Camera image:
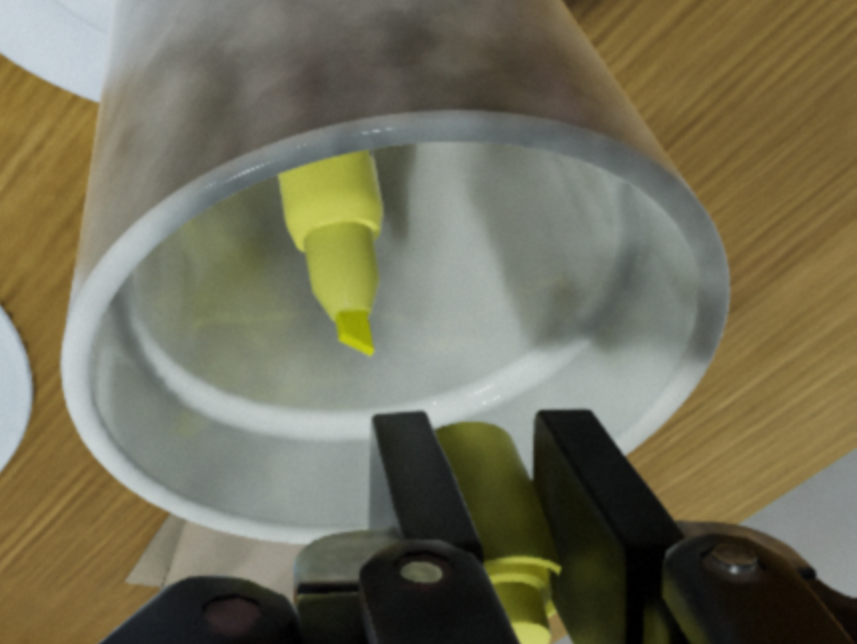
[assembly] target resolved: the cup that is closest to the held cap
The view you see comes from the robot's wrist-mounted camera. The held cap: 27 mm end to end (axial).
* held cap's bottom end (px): (458, 456)
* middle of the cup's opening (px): (395, 371)
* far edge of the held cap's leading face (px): (465, 488)
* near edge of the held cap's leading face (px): (450, 422)
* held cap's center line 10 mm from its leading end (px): (476, 520)
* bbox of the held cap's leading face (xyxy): [401, 419, 515, 490]
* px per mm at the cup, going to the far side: 4.6
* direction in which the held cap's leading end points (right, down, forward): [-0.09, -0.66, 0.75]
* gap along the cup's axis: 9.7 mm
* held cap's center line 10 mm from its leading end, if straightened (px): (474, 521)
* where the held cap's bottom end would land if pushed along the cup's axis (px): (443, 398)

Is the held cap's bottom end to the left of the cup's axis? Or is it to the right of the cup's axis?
right

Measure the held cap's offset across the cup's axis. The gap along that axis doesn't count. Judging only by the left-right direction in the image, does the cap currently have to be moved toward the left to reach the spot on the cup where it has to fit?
Yes

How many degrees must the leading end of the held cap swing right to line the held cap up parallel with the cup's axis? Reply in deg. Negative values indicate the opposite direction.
1

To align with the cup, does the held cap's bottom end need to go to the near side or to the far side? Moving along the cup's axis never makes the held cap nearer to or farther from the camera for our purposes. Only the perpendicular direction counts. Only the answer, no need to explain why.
near side

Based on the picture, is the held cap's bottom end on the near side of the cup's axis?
no

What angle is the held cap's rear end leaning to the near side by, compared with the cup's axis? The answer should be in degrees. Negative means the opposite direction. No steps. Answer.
1

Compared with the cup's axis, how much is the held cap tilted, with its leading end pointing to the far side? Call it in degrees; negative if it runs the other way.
1
